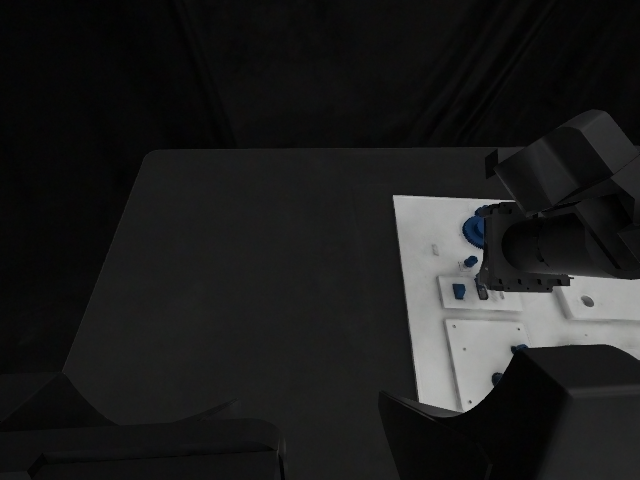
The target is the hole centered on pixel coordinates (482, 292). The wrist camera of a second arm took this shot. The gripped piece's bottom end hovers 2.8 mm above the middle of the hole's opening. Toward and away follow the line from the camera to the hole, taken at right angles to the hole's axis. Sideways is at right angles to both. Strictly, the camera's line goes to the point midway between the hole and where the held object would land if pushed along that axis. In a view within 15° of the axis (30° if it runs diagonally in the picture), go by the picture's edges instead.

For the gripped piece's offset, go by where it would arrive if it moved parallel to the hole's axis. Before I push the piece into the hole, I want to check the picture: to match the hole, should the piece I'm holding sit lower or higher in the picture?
lower
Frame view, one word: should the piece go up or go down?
down
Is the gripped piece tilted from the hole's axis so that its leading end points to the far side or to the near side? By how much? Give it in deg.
Unclear from this view: probably between 22° to the near side and 11° to the far side. A closer look or another angle would help.
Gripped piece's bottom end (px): [478, 283]
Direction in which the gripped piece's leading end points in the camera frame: [0.09, 0.47, 0.88]
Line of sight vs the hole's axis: 37°
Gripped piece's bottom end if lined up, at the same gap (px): [483, 291]
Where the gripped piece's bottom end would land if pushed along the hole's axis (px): [477, 284]
